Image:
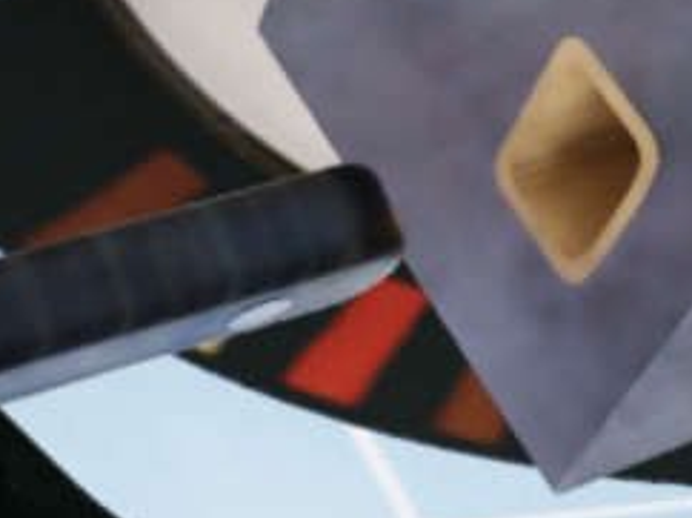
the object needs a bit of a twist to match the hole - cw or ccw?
ccw
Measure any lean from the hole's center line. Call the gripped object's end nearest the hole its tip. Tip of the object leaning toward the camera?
Yes
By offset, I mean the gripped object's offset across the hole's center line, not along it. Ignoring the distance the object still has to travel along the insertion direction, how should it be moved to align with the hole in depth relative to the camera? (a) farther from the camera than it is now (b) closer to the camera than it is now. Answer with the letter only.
b
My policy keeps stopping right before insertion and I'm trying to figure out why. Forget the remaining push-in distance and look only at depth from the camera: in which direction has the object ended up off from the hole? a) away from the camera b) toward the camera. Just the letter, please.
a
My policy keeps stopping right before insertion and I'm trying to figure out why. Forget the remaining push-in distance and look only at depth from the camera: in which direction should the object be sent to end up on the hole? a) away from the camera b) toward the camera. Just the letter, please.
b
